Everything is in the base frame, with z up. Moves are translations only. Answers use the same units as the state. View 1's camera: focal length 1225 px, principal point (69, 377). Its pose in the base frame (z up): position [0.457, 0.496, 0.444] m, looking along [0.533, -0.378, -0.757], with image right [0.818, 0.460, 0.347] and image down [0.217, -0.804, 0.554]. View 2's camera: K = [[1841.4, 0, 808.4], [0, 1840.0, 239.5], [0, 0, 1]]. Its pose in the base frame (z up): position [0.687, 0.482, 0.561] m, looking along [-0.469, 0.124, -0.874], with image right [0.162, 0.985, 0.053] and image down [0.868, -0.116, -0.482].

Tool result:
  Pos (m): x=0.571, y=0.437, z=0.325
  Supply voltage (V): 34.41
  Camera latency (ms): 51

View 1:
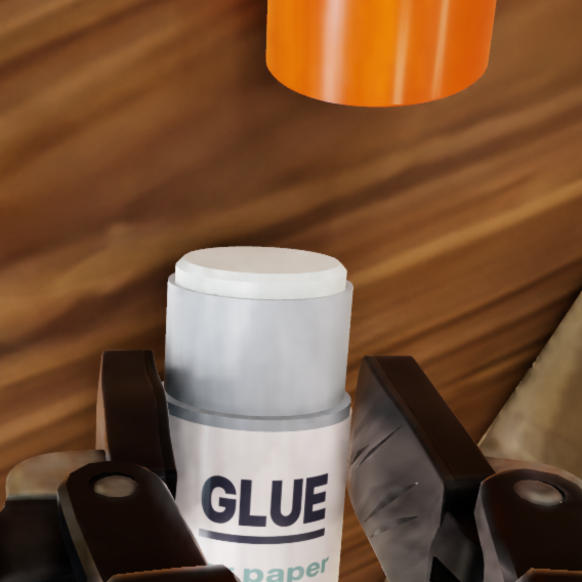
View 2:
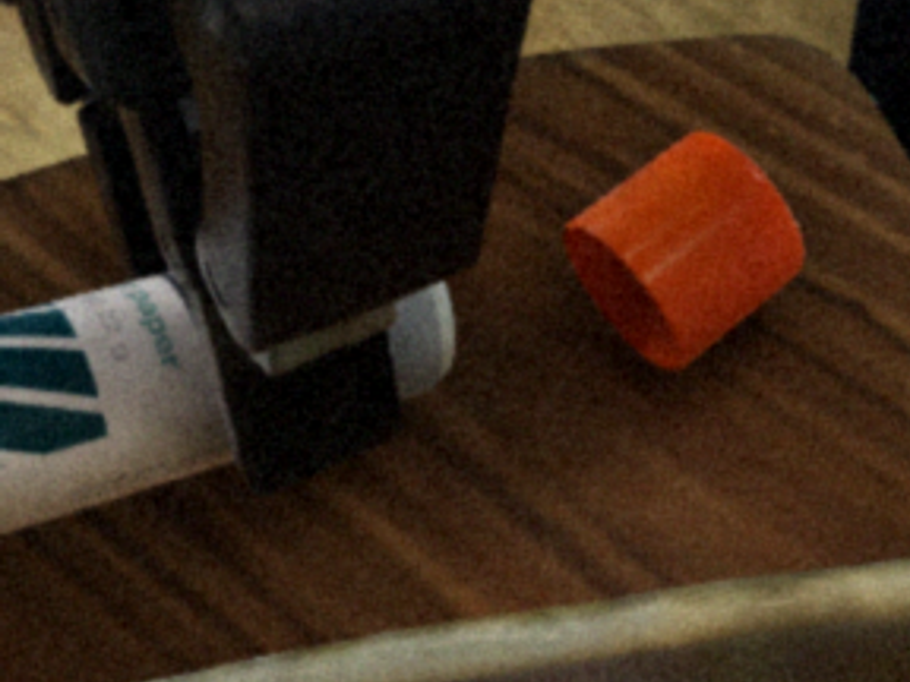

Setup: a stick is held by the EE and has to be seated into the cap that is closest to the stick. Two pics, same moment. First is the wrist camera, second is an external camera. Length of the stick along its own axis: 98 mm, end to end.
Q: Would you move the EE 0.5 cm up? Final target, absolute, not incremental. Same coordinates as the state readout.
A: x=0.571, y=0.437, z=0.330
